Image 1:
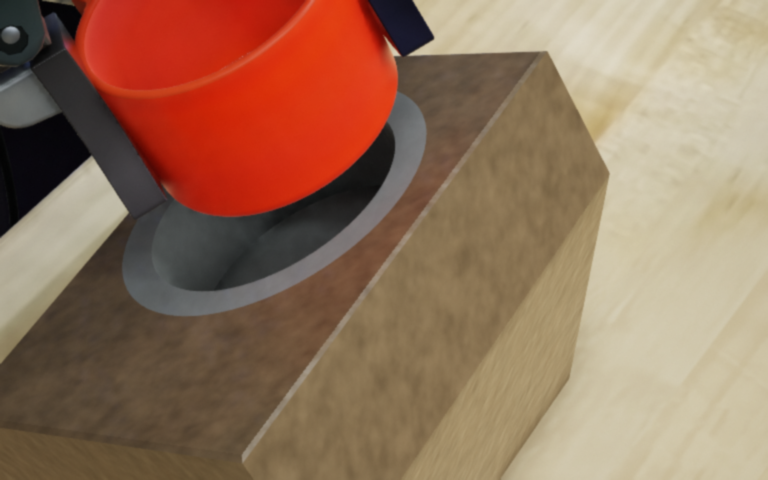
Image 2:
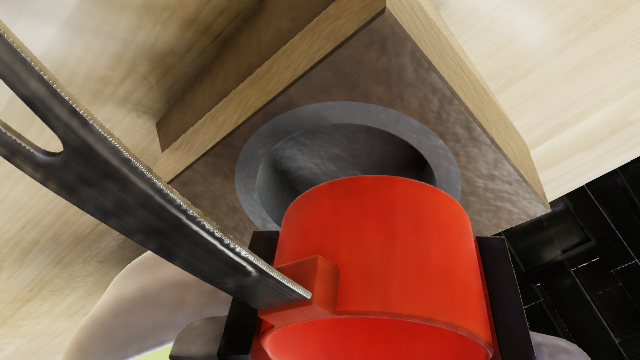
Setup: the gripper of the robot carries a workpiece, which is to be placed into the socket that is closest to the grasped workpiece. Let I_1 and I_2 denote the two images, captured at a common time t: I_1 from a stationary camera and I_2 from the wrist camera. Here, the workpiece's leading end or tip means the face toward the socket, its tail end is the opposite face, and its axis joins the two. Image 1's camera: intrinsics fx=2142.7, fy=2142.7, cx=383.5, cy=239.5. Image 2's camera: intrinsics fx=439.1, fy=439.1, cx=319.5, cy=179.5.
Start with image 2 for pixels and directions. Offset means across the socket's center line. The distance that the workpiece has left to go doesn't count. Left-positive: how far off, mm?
-8.9 mm
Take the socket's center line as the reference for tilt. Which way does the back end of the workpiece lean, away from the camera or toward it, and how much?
Away from the camera, 8.6 degrees.
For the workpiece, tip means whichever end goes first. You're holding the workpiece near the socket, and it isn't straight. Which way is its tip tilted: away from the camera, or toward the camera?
toward
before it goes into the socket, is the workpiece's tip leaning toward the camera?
yes
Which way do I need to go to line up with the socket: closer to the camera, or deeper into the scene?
Deeper into the scene.
